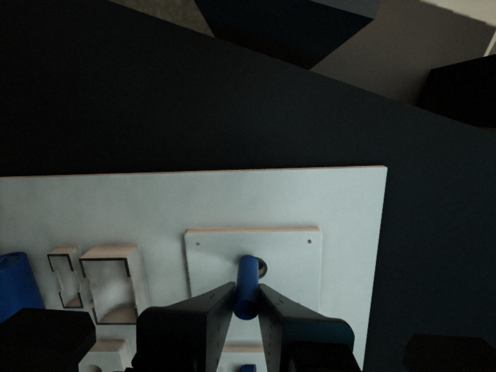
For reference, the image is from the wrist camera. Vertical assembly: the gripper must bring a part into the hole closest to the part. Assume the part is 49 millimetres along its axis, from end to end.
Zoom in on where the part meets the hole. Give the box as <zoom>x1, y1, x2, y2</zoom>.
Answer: <zoom>210, 220, 320, 330</zoom>
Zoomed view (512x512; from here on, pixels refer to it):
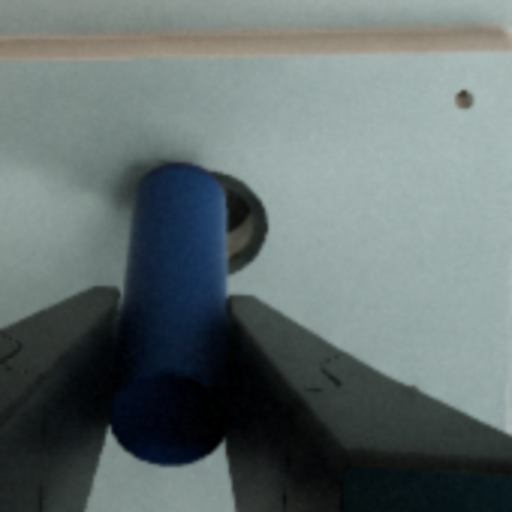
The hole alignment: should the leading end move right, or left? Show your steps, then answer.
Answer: Leading end at (179, 201), hole at (205, 224)
Gap along the axis ≈ 5.3 mm
Pushed straight in, it lands at (180, 183)
Its miss has a component of 26.9 px left
Scale that way ≈ 5.64 px/mm
Offset = 26.9 / 5.64 = 4.8 mm
Answer: Right
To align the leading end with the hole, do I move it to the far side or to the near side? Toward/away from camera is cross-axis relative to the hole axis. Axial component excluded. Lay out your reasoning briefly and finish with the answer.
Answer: Leading end at (179, 201), hole at (205, 224)
Gap along the axis ≈ 5.3 mm
Pushed straight in, it lands at (180, 183)
Its miss has a component of 40.0 px to the near side
Scale that way ≈ 4.89 px/mm
Offset = 40.0 / 4.89 = 8.2 mm
Answer: Far side
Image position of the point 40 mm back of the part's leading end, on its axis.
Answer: (170, 369)
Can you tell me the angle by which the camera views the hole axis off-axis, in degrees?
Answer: 35°
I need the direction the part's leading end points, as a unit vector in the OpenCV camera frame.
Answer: [0.03, -0.29, 0.96]
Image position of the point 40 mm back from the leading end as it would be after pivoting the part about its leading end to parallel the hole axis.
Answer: (170, 368)
